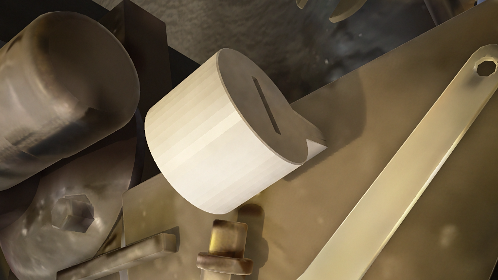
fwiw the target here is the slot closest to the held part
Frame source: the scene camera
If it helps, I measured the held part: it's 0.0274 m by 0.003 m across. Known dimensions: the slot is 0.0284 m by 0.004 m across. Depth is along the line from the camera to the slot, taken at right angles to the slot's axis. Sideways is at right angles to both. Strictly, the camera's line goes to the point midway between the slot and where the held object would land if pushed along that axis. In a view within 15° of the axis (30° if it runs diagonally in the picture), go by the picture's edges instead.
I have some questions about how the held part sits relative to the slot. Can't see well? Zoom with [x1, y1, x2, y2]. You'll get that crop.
[110, 0, 380, 270]
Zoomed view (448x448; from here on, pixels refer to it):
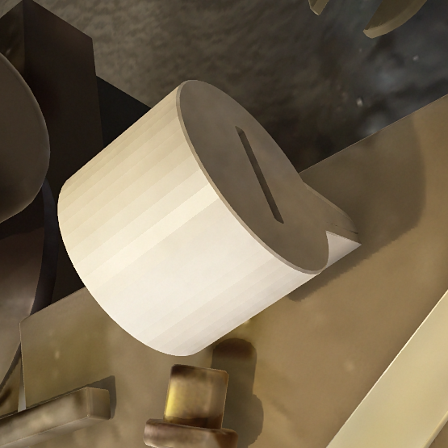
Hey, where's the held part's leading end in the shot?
(340, 23)
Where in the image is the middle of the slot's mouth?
(258, 173)
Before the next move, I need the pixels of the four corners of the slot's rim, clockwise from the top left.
(234, 124), (243, 130), (284, 224), (275, 219)
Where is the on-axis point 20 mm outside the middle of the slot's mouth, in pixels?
(327, 121)
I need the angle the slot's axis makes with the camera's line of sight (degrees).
71 degrees
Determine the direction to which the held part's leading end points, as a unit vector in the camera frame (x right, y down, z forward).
[-0.53, 0.84, 0.10]
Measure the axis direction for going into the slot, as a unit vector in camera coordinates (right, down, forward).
[-0.75, 0.54, 0.39]
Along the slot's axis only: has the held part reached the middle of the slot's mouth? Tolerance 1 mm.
no
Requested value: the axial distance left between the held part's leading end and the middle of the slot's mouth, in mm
36 mm
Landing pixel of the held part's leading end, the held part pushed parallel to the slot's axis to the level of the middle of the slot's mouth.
(204, 131)
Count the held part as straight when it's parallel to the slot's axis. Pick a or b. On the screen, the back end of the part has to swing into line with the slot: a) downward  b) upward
a
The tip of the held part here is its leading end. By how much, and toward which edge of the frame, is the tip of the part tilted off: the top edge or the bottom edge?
20° toward the bottom edge
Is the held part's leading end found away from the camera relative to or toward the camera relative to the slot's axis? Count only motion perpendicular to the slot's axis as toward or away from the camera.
toward
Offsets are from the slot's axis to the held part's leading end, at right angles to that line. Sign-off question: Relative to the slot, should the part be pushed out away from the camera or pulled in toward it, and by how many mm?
Out away from the camera, 12 mm
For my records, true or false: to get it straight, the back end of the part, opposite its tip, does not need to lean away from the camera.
True
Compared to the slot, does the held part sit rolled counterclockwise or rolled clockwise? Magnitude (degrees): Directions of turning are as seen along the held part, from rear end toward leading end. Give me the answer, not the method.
counterclockwise, 2 degrees
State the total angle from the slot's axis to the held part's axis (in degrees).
27 degrees
